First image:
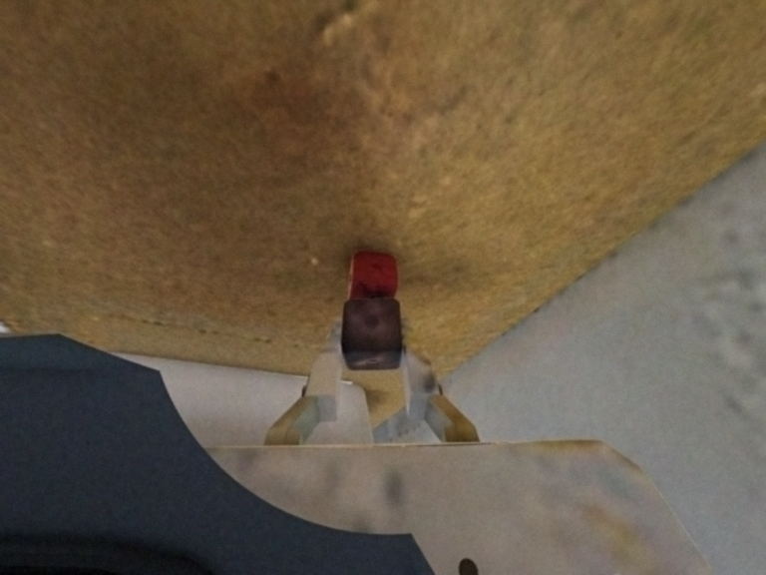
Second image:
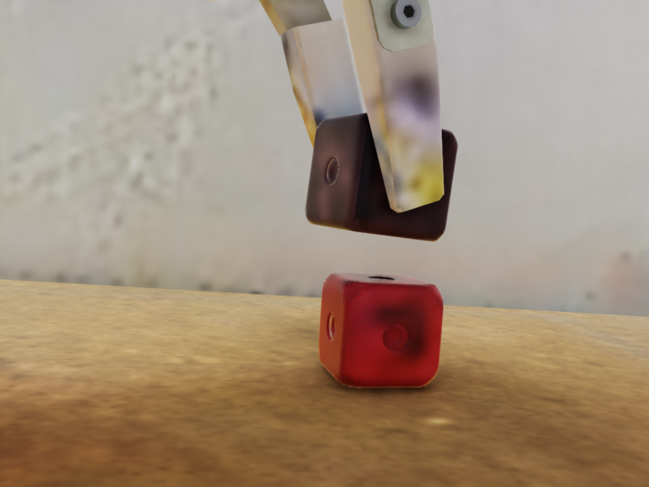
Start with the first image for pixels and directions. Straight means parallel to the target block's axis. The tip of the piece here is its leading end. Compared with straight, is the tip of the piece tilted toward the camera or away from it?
The tip is tilted 4° toward the camera.
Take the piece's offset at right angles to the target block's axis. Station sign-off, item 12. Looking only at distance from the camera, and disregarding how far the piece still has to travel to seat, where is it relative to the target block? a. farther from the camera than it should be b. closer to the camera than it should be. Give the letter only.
b
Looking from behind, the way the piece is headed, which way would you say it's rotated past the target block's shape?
Counterclockwise.
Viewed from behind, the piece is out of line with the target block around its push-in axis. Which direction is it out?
Counterclockwise
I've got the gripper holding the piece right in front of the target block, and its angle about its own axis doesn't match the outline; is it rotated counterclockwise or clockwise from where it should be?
It's rotated 12° counterclockwise from where it should be.
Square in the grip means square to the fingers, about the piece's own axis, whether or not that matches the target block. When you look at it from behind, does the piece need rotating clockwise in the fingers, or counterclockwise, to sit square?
clockwise
